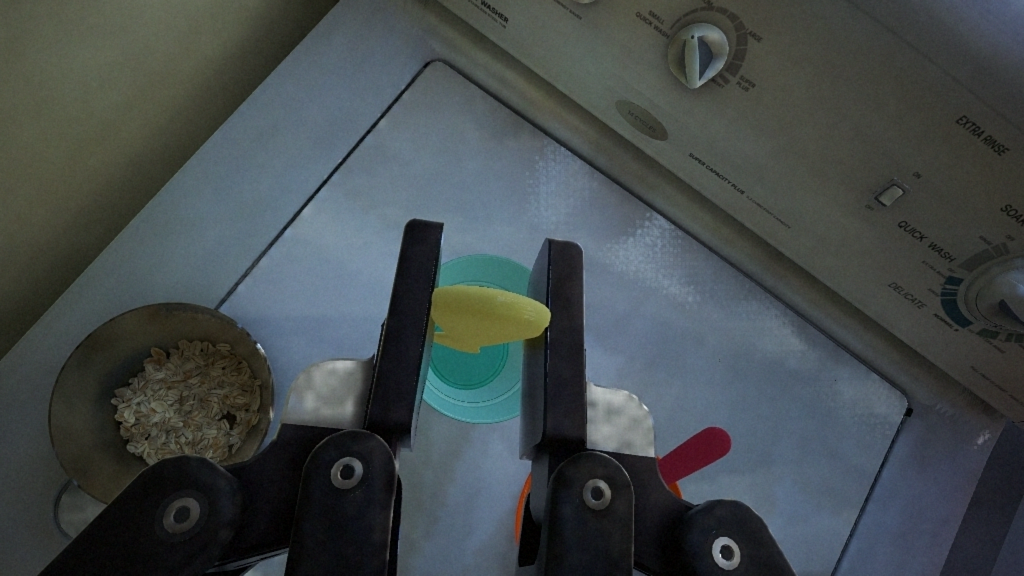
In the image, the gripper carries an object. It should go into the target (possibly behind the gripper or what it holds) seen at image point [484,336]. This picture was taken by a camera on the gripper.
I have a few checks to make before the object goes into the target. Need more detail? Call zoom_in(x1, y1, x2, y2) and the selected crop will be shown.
zoom_in(240, 140, 650, 550)
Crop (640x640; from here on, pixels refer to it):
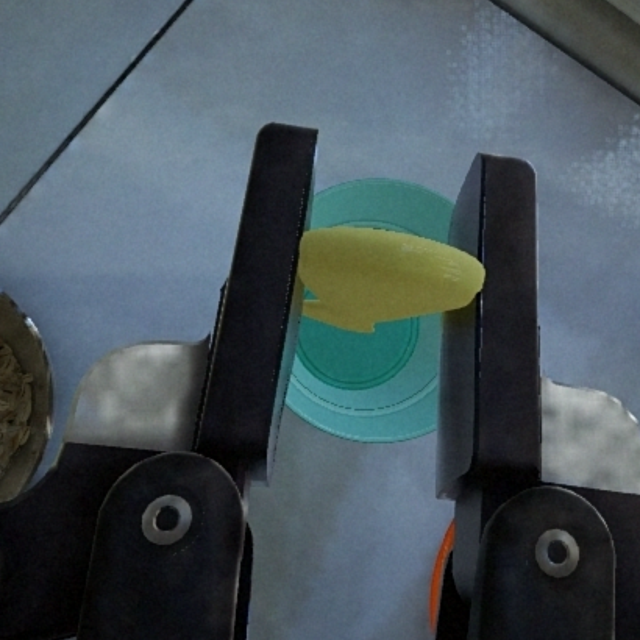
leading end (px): (354, 330)
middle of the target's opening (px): (381, 307)
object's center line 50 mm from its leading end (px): (363, 322)
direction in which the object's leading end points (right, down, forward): [-0.13, 0.16, 0.98]
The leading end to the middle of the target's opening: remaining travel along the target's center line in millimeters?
Can't tell exactly from nearly end-on: roughly 1 to 28 mm. A side view would help.
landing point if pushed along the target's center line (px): (353, 330)
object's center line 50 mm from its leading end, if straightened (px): (366, 322)
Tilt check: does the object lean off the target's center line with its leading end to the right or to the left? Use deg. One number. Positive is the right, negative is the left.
+1
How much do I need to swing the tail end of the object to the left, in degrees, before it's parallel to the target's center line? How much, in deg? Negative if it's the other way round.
-1
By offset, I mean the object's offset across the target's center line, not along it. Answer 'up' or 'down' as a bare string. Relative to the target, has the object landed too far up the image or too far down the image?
down
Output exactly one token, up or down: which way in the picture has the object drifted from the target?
down
